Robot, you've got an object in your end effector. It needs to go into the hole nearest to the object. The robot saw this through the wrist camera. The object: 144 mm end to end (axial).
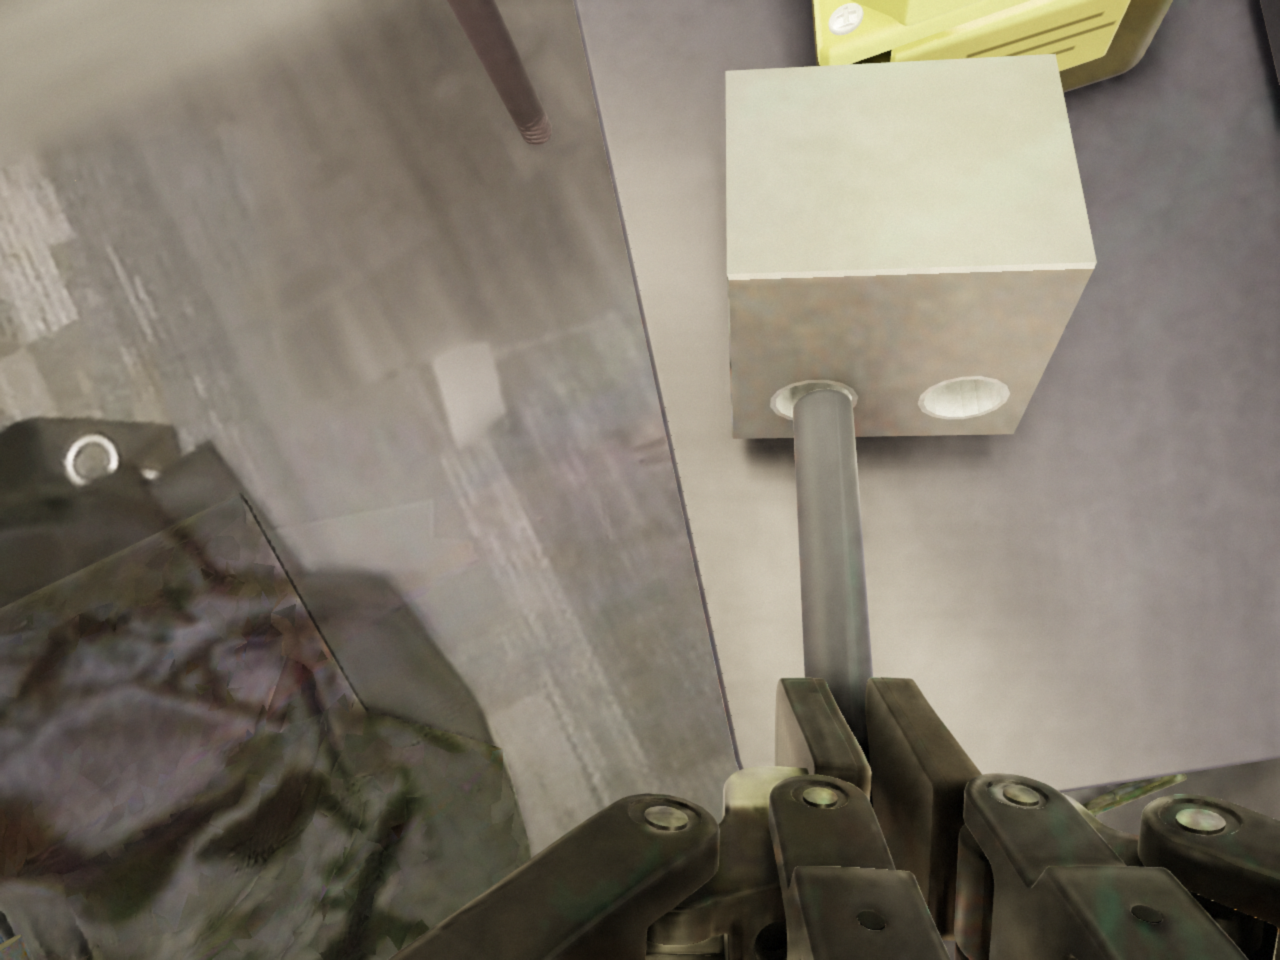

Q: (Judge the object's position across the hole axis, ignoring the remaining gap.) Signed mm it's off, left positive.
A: -1.7 mm
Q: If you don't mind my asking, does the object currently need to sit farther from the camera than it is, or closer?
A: farther
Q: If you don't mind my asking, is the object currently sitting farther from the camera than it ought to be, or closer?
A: closer
